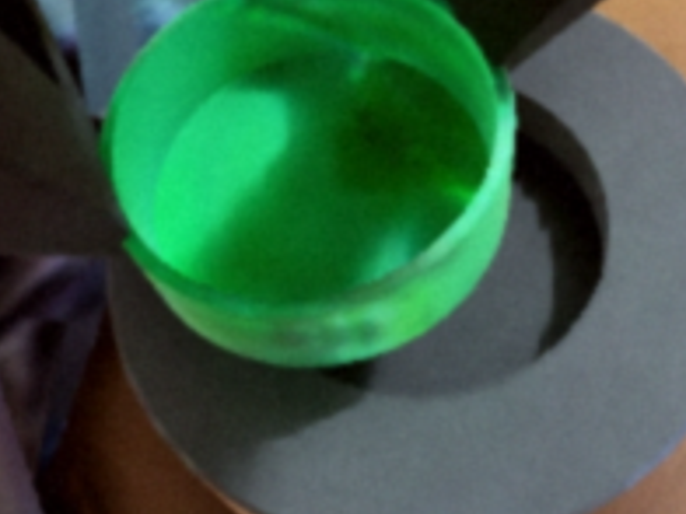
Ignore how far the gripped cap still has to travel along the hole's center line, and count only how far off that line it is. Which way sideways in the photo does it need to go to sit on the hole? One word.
right
